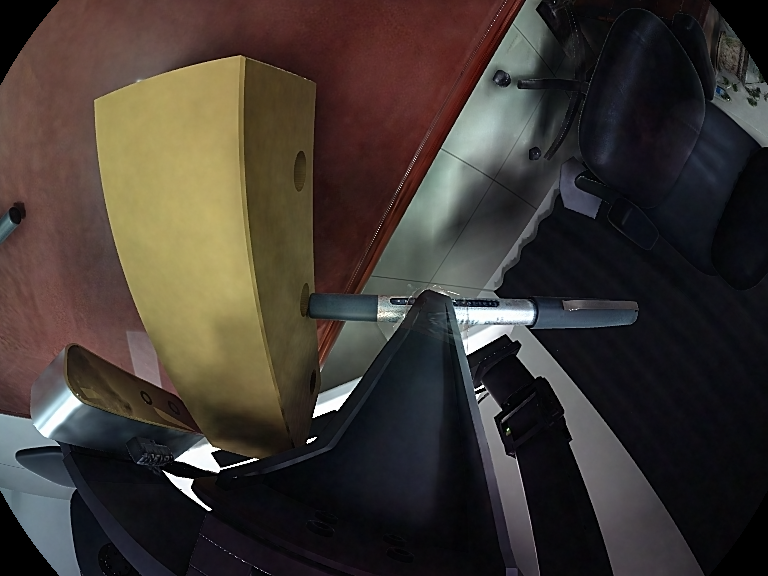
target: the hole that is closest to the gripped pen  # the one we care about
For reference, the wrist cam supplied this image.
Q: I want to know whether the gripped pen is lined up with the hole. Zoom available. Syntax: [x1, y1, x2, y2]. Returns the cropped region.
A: [280, 250, 390, 360]
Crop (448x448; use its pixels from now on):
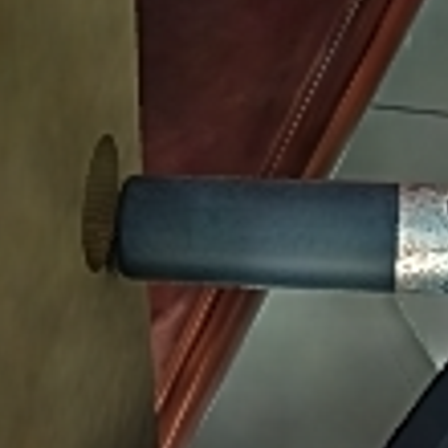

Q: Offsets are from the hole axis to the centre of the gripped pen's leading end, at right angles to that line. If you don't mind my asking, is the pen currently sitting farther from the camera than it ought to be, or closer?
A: farther

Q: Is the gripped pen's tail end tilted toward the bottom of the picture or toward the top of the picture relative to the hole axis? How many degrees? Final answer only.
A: 3° up

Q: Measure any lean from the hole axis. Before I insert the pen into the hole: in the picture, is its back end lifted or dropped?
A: Lifted

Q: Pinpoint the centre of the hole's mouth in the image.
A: [101, 203]

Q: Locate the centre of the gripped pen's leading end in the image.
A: [123, 226]

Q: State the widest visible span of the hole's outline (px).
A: 140

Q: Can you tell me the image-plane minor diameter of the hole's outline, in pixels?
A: 35

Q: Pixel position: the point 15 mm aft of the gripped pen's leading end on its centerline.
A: [306, 234]

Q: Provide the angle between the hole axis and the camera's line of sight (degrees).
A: 76

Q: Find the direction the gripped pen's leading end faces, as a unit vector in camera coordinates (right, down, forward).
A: [-1.00, -0.04, -0.04]

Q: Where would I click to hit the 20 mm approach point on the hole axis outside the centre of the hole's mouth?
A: [353, 228]

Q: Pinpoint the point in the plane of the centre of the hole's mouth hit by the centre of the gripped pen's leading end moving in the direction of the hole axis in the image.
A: [110, 225]

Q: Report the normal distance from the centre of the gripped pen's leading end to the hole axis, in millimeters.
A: 4
